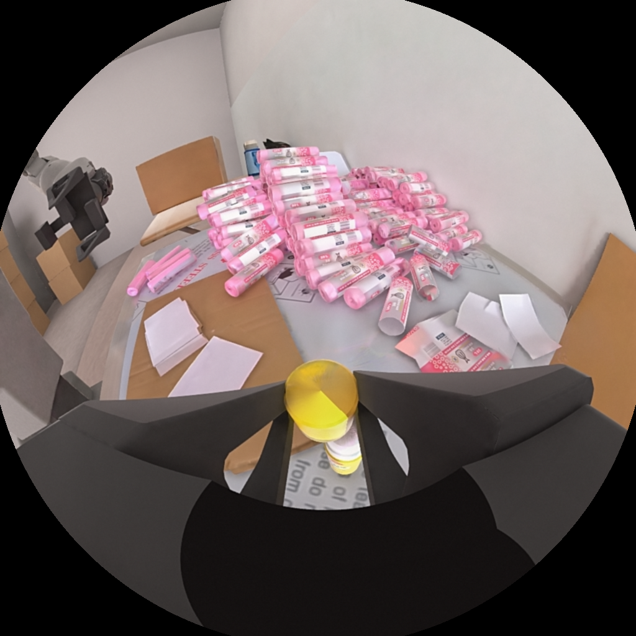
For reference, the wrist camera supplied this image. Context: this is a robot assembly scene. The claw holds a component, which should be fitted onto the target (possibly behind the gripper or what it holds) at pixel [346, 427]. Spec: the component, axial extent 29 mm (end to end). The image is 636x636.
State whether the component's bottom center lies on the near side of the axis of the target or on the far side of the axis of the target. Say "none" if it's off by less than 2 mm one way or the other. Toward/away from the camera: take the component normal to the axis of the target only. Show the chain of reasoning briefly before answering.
Bottom at (324, 414), target at (346, 427)
Gap along the axis ≈ 4.0 mm
Pushed straight on, it lands at (325, 417)
Its miss has a component of 11.7 px to the far side
Scale that way ≈ 2.01 px/mm
Offset = 11.7 / 2.01 = 5.8 mm
So: Far side
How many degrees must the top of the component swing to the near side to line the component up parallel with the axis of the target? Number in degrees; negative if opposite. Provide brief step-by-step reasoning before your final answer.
Bottom at (324, 414)
20 mm back along its center line: (322, 399)
If it were straight, that would be at (320, 395)
The difference has a component of 4.2 px to the near side
At about 2.39 px/mm, that's 4.2 / 2.39 = 1.8 mm
Its top leans asin(1.8 / 20) = 5° that way, so its bottom points to the far side
So: -5
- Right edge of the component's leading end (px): (353, 411)
